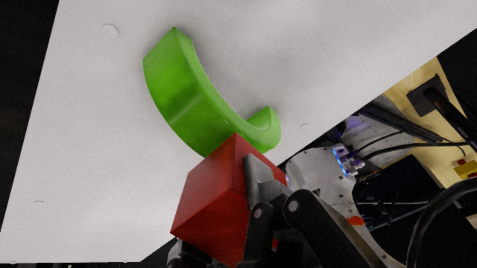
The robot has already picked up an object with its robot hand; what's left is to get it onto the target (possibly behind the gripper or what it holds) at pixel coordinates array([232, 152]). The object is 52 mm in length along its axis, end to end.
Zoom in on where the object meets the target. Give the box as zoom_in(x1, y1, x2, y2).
zoom_in(170, 80, 340, 250)
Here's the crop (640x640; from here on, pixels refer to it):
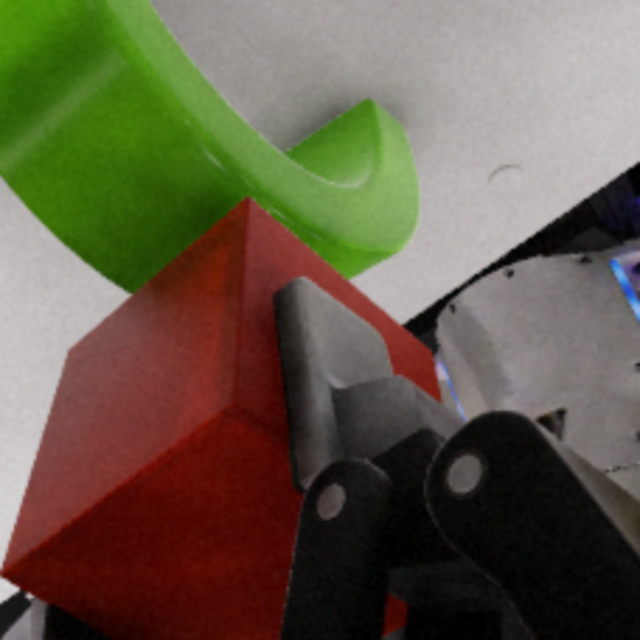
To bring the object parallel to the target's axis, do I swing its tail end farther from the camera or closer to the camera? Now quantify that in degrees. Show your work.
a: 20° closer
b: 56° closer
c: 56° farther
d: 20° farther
If it were straight, the object would be seen about 61° from end-on
It's seen about 41° from end-on
Its tail end leans 61 - 41 = 20° closer to the camera, so its leading end points farther from the camera
Final answer: d
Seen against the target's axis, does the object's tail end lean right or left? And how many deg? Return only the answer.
Left, 8°
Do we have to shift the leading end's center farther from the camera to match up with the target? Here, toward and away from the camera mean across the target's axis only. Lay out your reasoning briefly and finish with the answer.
Leading end at (250, 350), target at (234, 274)
Gap along the axis ≈ 19.5 mm
Pushed straight on, it lands at (235, 268)
Its miss has a component of 5.5 px closer to the camera
Scale that way ≈ 2.65 px/mm
Offset = 5.5 / 2.65 = 2.1 mm
Final answer: Yes
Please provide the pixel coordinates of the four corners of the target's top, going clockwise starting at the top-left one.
(125, 298), (271, 203), (344, 248), (203, 332)
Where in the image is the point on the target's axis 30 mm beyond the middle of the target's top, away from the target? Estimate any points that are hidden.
(258, 403)
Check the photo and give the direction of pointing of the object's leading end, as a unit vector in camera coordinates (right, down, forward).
[0.02, -0.53, 0.85]
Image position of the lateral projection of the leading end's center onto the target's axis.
(249, 355)
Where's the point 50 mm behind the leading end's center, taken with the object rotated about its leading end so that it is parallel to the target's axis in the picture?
(299, 619)
